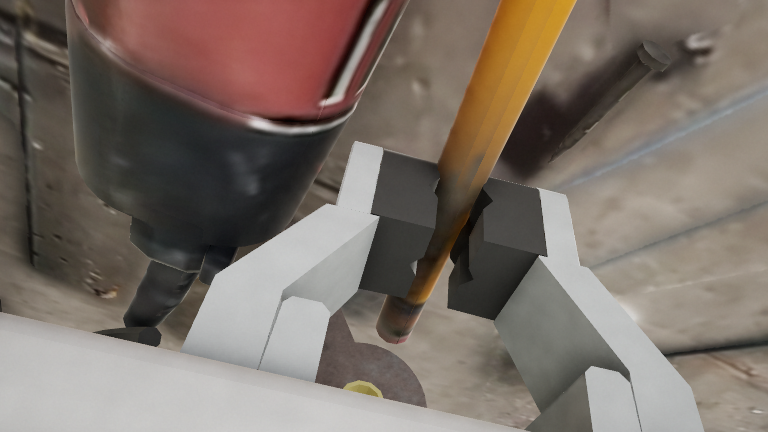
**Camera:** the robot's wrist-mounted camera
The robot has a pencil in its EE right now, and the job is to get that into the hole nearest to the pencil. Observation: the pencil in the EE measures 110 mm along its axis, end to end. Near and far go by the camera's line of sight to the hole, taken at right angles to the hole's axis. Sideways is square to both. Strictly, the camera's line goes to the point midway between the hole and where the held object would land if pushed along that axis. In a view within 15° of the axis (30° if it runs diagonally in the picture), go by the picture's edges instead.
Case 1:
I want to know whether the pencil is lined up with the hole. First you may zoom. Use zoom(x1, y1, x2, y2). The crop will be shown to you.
zoom(240, 202, 470, 432)
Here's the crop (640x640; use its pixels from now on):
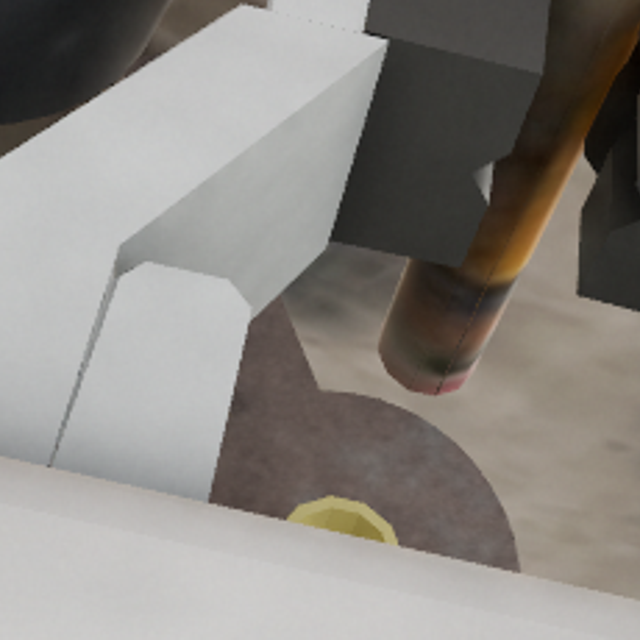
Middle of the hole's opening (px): [337, 561]
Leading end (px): [421, 361]
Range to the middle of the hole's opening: 15.1 cm
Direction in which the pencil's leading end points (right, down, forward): [-0.21, 0.65, 0.73]

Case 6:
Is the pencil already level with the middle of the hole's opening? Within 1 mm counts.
No
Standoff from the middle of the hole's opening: 32 mm
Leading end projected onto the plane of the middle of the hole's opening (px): [354, 522]
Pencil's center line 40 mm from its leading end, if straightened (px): [552, 48]

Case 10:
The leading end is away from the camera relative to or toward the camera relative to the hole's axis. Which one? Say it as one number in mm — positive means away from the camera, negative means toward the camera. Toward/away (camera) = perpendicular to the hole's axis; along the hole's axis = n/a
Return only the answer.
4

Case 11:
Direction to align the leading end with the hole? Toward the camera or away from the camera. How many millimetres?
Toward, 4 mm

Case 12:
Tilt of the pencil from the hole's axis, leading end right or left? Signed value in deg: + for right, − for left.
-1
